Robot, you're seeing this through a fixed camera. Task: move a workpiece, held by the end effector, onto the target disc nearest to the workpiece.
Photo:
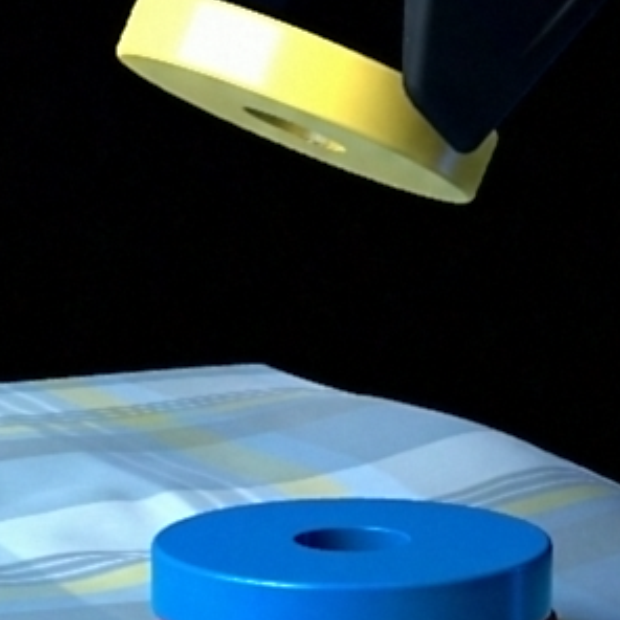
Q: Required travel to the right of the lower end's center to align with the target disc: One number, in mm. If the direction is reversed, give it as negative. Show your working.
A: Lower end at [293, 129], target disc at [351, 538]
Gap along the axis ≈ 41.7 mm
Pushed straight on, it lands at [294, 479]
Its miss has a component of 57.1 px to the left
Scale that way ≈ 8.69 px/mm
Offset = 57.1 / 8.69 = 6.6 mm
Answer: 6.6
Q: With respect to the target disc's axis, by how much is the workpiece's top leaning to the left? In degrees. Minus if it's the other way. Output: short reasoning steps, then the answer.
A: Lower end at [293, 129]
10 mm back along its center line: [326, 50]
If it were straight, that would be at [292, 43]
The difference has a component of 33.0 px to the right
At about 8.6 px/mm, that's 33.0 / 8.6 = 3.8 mm
Its top leans asin(3.8 / 10) = 22° that way, so its lower end points to the left
Answer: -22
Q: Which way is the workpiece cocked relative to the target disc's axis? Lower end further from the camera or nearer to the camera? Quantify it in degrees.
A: nearer, 14°
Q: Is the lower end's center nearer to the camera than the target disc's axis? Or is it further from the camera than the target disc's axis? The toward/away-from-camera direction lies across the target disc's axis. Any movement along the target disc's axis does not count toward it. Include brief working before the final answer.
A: Lower end at [293, 129], target disc at [351, 538]
Gap along the axis ≈ 41.7 mm
Pushed straight on, it lands at [294, 479]
Its miss has a component of 58.8 px further from the camera
Scale that way ≈ 1.85 px/mm
Offset = 58.8 / 1.85 = 31.8 mm
Answer: further
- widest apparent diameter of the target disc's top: 404 px
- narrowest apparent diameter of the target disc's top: 87 px
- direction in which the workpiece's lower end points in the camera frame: [-0.38, 0.92, -0.03]
